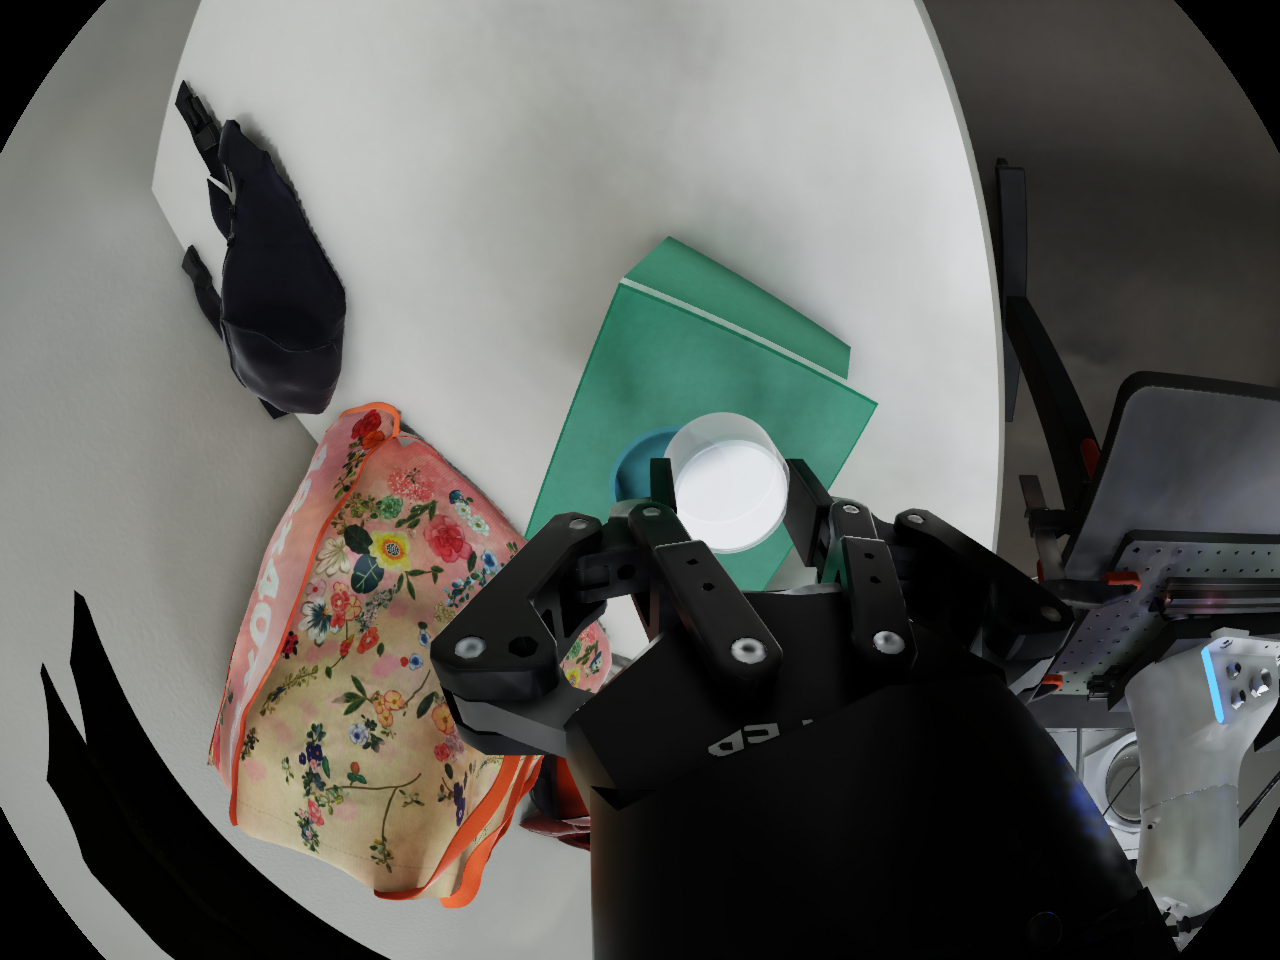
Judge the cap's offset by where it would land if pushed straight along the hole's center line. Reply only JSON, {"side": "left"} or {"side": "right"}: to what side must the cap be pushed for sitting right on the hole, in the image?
{"side": "left"}

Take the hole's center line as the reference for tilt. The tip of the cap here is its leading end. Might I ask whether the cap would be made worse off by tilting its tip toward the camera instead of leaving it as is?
No

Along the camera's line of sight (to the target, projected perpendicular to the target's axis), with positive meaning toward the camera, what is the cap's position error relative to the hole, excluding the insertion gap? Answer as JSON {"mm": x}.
{"mm": 5.0}

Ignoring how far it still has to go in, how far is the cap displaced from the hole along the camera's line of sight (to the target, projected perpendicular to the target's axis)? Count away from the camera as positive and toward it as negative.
-5.0 mm
